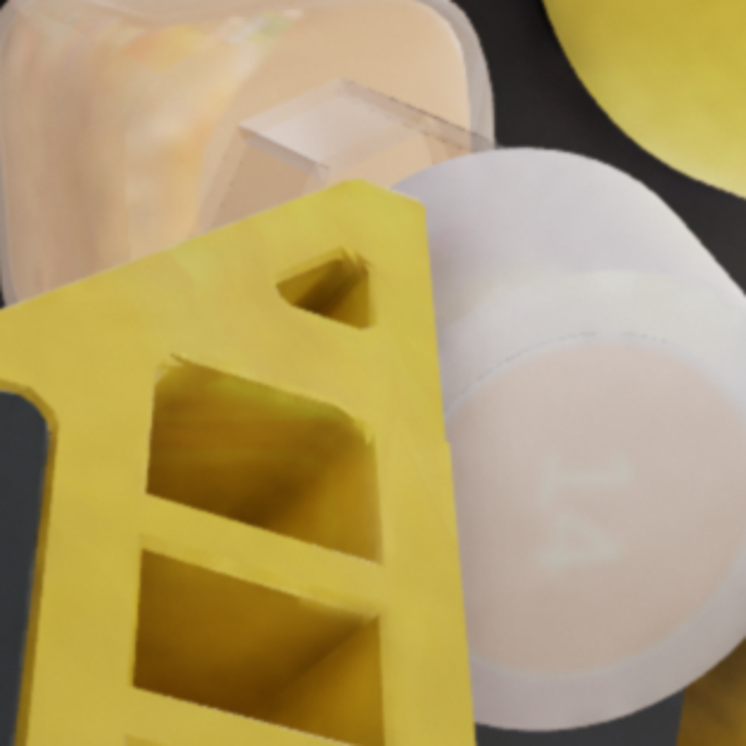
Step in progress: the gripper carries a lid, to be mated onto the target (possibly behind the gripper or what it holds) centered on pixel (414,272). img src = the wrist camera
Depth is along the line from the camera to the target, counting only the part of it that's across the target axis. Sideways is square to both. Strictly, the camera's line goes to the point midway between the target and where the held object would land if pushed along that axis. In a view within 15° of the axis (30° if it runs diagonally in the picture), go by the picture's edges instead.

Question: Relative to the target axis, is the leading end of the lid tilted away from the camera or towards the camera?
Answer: away
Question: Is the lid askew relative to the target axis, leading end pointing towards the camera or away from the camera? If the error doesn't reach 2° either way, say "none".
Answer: away
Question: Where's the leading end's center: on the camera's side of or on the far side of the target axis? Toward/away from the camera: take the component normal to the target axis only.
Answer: camera's side
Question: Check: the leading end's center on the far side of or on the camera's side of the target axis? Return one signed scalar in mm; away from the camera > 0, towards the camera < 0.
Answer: -6.9
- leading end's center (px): (498, 364)
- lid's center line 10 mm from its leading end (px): (542, 438)
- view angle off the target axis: 30°
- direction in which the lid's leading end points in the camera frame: [-0.30, -0.26, 0.92]
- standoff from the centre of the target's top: 26.5 mm
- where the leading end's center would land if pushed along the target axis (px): (322, 263)
